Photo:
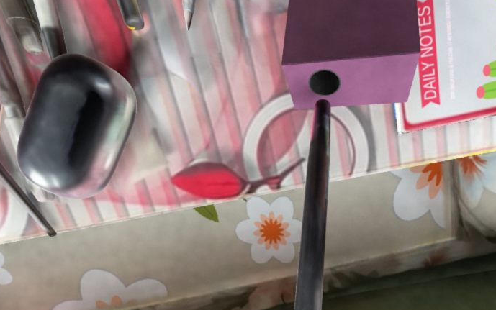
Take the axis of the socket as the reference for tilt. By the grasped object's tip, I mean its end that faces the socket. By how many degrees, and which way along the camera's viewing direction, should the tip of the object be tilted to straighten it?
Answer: 3° toward the camera

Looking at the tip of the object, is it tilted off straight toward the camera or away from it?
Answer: Away

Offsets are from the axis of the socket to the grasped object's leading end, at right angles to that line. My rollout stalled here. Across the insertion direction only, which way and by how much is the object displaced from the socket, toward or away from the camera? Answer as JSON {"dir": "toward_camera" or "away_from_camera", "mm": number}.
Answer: {"dir": "away_from_camera", "mm": 3}
